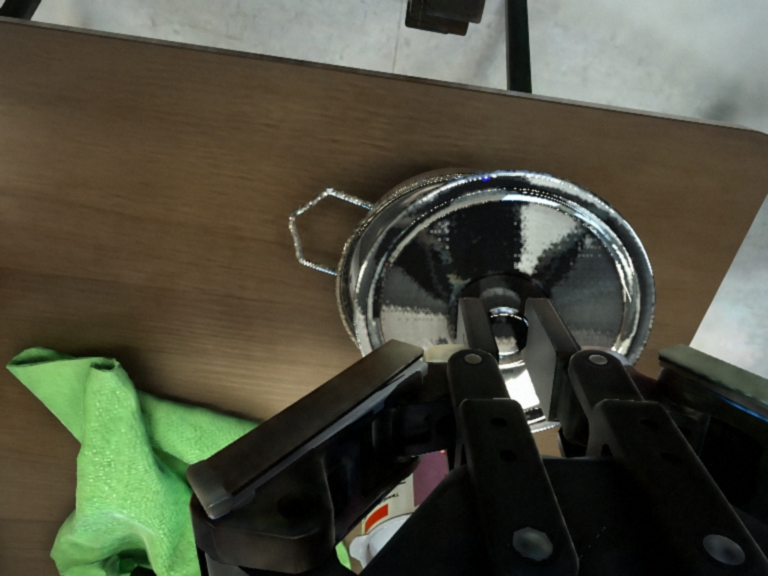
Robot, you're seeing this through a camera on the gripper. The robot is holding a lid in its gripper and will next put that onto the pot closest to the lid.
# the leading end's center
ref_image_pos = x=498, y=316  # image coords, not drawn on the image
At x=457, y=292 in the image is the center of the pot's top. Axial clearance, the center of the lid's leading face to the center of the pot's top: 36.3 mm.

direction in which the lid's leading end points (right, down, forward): [0.08, -0.41, 0.91]
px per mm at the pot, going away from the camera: 2.1
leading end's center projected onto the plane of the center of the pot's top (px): x=482, y=267
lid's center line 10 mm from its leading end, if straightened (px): x=504, y=333
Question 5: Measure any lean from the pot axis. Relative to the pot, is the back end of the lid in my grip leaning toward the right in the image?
No
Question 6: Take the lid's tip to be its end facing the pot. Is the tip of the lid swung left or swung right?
It's swung right.
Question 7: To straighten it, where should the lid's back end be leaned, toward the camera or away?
It should be leaned away from the camera.
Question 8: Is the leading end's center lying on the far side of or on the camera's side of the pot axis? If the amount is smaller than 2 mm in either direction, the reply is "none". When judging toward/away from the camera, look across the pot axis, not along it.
camera's side
